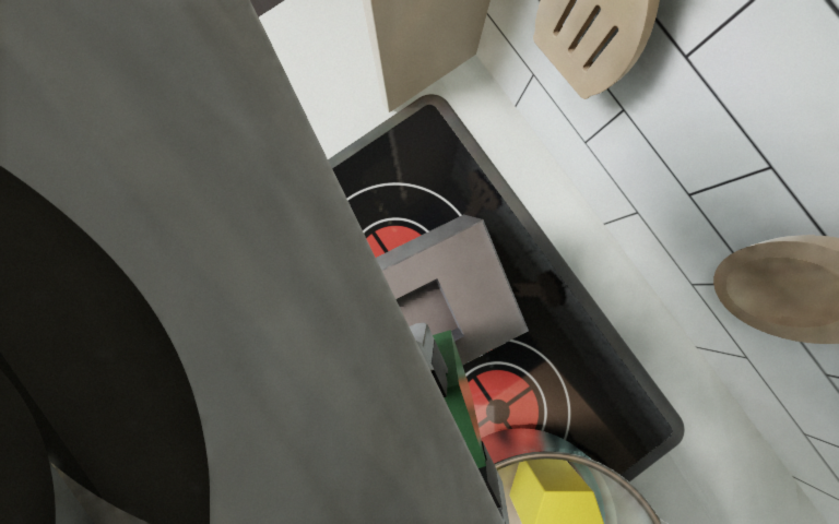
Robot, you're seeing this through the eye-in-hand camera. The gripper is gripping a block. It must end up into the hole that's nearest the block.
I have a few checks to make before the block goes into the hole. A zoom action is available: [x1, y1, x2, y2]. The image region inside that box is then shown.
[260, 220, 530, 490]
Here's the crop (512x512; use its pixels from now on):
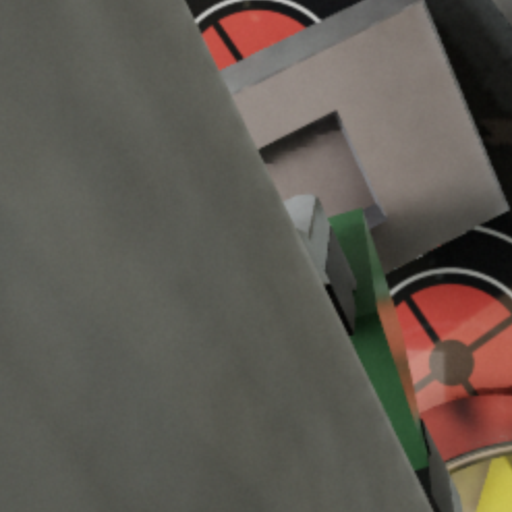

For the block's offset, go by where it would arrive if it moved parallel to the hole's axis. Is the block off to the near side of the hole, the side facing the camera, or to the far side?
far

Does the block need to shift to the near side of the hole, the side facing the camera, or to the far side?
near

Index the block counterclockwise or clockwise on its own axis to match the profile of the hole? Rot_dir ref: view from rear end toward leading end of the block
Counterclockwise

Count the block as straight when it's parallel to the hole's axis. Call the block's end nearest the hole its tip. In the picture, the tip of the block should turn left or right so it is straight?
left

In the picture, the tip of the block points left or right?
right

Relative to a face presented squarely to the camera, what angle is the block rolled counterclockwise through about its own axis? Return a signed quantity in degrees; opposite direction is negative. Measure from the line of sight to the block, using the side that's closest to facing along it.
23

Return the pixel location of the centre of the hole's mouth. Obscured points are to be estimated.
x=282, y=207

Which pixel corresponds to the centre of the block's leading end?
x=290, y=294

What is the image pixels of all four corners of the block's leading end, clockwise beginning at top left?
x=179, y=261, x=361, y=207, x=401, y=327, x=223, y=377

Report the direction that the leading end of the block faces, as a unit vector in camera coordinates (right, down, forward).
[0.03, -0.19, 0.98]

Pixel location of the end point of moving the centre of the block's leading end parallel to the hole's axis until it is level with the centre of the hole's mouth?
x=276, y=248

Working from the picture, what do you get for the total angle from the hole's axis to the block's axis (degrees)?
12°
